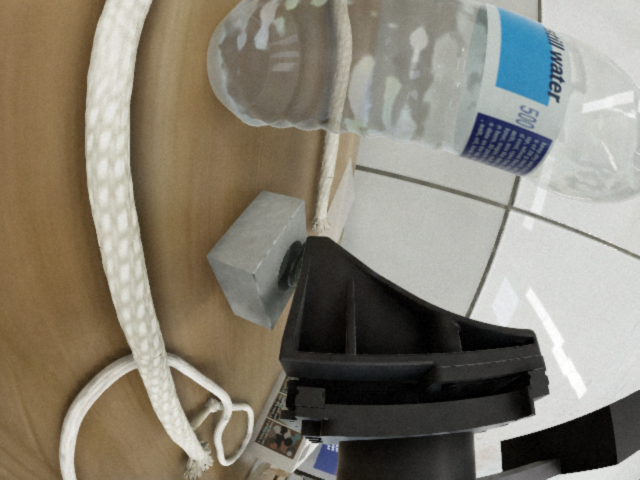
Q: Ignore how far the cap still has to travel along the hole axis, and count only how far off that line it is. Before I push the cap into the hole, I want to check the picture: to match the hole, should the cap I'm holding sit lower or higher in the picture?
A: lower

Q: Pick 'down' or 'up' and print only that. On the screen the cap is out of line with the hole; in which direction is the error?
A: up

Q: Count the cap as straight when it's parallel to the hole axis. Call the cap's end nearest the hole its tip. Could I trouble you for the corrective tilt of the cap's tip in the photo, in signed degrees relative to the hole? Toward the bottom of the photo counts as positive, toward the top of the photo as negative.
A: +7°
